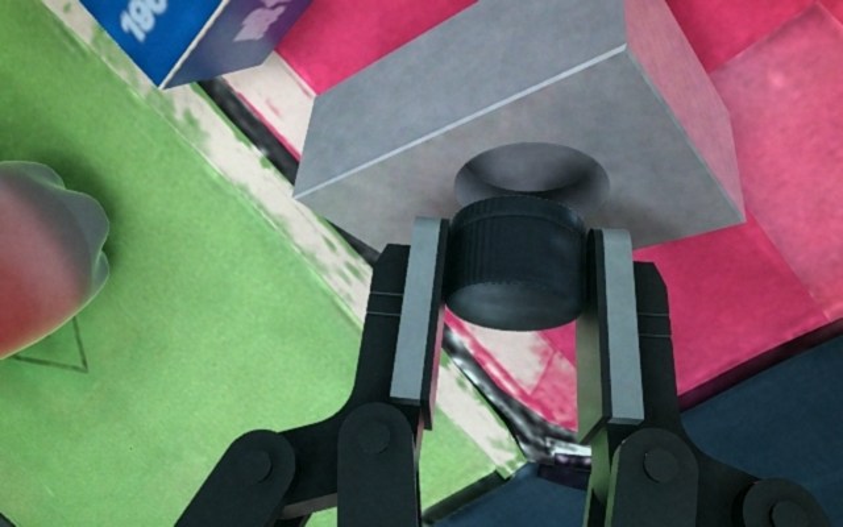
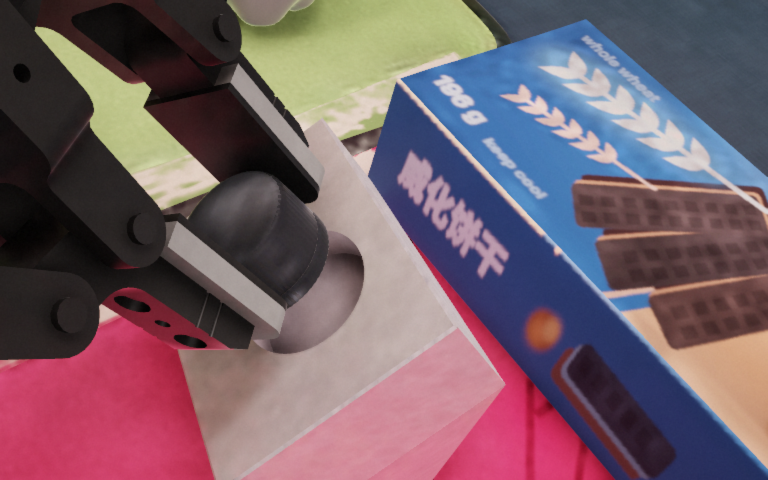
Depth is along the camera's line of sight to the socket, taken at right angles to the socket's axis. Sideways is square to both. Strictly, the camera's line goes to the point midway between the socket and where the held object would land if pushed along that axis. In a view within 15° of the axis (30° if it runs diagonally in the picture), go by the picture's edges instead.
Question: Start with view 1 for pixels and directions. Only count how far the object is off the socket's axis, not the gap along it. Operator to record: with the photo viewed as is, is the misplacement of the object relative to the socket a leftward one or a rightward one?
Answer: Leftward
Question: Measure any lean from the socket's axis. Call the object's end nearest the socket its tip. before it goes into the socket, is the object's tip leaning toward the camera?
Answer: yes
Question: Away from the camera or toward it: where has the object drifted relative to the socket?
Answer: Away from it
